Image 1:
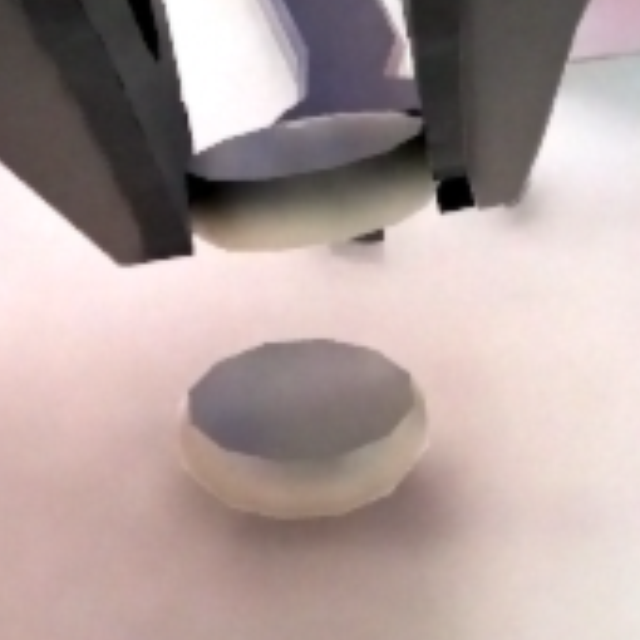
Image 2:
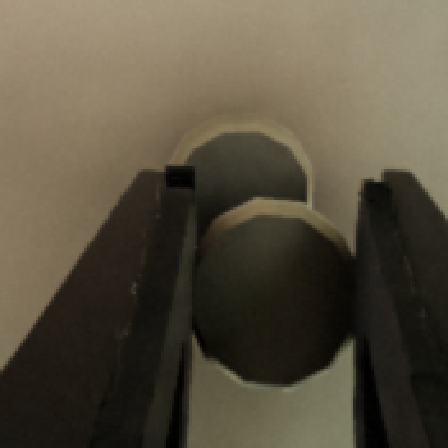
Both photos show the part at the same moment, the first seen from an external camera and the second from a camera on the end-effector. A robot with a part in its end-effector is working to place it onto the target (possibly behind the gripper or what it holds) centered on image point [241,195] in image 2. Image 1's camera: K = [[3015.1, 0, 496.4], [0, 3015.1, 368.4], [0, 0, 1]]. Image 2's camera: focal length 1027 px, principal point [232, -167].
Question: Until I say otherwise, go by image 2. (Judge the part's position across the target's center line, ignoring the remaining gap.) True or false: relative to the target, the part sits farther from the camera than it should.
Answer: True

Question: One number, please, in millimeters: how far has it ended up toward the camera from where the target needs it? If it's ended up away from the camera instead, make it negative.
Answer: -2 mm

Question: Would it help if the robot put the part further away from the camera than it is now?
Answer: No

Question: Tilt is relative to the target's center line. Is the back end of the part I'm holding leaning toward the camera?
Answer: Yes.

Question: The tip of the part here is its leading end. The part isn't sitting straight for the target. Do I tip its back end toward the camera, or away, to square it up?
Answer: Away

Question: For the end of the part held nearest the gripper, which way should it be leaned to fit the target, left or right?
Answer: right

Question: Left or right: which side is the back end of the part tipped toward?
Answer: Left

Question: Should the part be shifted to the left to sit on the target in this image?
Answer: Yes

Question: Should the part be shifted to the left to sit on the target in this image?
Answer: Yes

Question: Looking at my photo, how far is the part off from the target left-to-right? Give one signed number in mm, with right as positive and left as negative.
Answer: +1 mm
